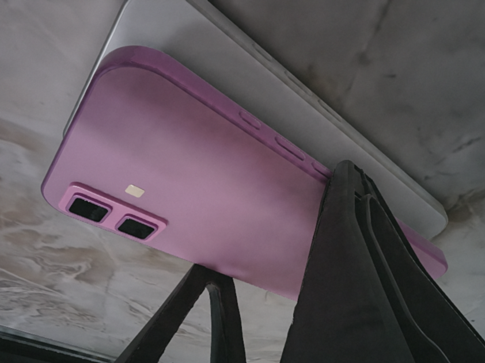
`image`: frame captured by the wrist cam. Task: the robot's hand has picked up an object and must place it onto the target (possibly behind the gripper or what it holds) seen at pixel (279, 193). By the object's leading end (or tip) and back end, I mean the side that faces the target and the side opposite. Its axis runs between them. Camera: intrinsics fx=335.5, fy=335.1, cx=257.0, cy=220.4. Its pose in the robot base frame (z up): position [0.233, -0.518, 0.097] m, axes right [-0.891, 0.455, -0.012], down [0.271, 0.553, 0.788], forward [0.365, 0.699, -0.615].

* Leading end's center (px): [271, 226]
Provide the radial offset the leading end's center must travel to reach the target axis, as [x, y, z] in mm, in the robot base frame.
[-5.6, -4.3, 0.0]
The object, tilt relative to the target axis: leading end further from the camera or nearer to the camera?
Nearer
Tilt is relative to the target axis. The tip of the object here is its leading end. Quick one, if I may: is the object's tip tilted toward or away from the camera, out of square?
Toward
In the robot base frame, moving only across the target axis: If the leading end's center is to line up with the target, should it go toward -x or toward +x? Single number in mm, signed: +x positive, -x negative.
-5.6
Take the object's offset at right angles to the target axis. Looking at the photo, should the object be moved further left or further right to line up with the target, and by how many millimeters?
Further right, 3.4 mm
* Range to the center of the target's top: 13.2 cm
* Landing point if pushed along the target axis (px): [271, 204]
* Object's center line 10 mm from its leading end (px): [271, 248]
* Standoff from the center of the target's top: 11.1 mm
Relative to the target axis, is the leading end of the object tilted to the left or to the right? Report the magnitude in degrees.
1° right
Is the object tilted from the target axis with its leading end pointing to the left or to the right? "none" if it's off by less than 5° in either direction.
none
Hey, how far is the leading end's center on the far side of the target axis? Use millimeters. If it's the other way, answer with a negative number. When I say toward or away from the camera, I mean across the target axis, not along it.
+6.2
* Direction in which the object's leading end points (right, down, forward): [0.03, -0.82, 0.57]
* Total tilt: 4°
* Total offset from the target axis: 7.0 mm
